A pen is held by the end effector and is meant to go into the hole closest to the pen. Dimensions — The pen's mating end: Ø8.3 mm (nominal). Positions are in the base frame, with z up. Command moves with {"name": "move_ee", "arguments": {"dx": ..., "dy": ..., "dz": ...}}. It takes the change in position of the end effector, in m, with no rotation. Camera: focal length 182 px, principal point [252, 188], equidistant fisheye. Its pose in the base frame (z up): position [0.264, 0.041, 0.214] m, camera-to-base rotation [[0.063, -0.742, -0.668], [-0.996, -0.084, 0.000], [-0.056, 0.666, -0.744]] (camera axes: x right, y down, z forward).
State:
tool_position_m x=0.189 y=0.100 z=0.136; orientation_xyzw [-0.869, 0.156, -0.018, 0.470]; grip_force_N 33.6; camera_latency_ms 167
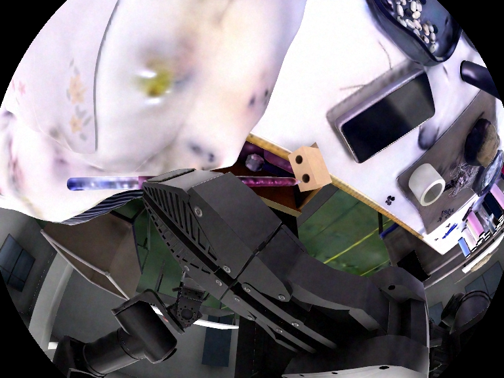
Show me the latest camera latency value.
167 ms
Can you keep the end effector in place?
{"name": "move_ee", "arguments": {"dx": 0.000, "dy": 0.000, "dz": 0.000}}
